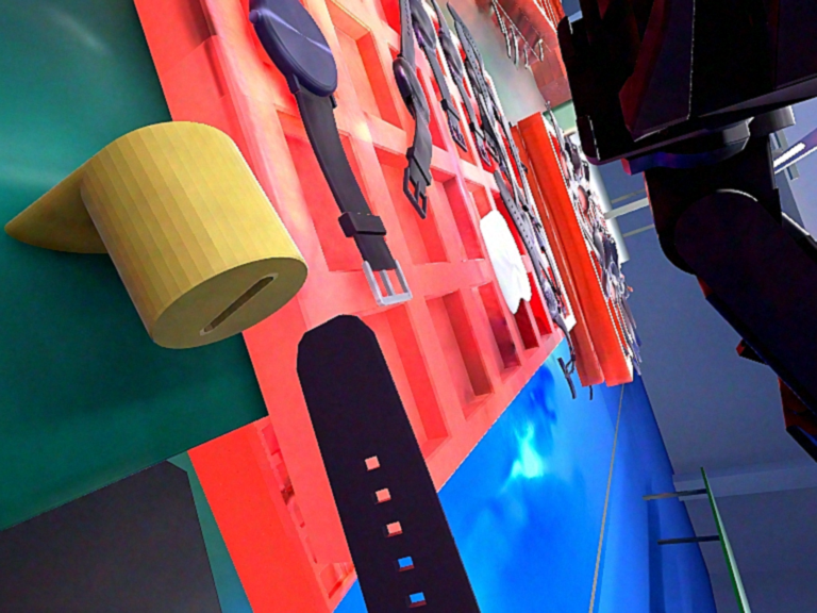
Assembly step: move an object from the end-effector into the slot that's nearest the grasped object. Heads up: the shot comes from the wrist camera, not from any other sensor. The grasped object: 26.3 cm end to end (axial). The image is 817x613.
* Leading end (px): (324, 323)
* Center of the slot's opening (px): (236, 305)
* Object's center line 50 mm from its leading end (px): (405, 568)
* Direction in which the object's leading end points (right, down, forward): [-0.35, -0.91, 0.25]
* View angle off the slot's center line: 68.0°
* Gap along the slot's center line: 15.6 mm
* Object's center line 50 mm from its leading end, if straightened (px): (452, 541)
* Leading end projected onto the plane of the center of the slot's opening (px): (290, 264)
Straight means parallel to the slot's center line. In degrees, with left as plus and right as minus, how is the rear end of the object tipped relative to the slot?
+11.5°
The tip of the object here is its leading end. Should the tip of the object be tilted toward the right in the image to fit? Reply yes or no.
no
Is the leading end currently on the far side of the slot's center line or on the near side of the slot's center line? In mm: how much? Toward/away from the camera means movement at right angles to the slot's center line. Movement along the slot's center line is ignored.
Near side, 6.4 mm
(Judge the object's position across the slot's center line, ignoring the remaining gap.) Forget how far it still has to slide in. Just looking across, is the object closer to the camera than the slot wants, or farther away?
closer
